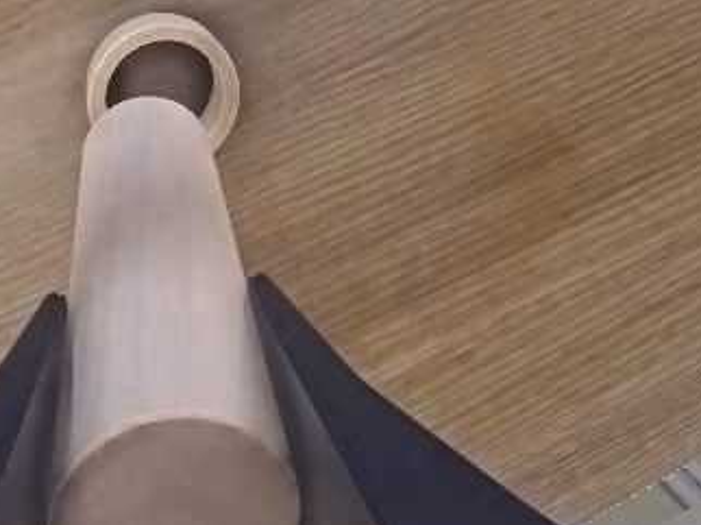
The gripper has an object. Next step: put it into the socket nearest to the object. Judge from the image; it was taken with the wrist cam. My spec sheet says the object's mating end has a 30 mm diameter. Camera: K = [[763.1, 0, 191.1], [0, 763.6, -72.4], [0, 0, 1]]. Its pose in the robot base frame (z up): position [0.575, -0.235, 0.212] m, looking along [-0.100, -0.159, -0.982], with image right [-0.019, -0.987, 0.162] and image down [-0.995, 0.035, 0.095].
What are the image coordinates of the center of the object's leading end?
(147, 156)

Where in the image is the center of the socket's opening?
(164, 99)

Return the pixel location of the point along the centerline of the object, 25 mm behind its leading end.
(151, 215)

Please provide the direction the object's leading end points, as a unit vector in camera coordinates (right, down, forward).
[-0.09, -0.18, 0.98]

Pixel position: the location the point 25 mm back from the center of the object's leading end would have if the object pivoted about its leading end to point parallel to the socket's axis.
(160, 205)

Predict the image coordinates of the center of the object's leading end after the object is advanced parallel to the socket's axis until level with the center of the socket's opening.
(135, 113)

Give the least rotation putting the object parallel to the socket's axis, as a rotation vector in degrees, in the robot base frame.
[4, 5, 0]

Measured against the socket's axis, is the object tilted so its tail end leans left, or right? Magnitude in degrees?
5° left

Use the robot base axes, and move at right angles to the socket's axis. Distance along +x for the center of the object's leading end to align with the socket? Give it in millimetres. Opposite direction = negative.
3.4

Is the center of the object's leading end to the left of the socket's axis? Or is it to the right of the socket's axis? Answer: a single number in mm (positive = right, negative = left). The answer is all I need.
-8.8

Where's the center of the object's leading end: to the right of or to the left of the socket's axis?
Left

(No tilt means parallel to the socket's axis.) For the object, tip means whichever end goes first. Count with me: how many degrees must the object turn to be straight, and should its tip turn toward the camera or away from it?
4 degrees, away from the camera.

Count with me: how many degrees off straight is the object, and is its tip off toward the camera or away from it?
4 degrees, toward the camera.

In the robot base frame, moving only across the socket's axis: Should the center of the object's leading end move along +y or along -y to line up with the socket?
-y

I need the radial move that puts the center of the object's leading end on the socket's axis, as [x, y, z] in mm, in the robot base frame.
[3.4, -8.2, 0.0]
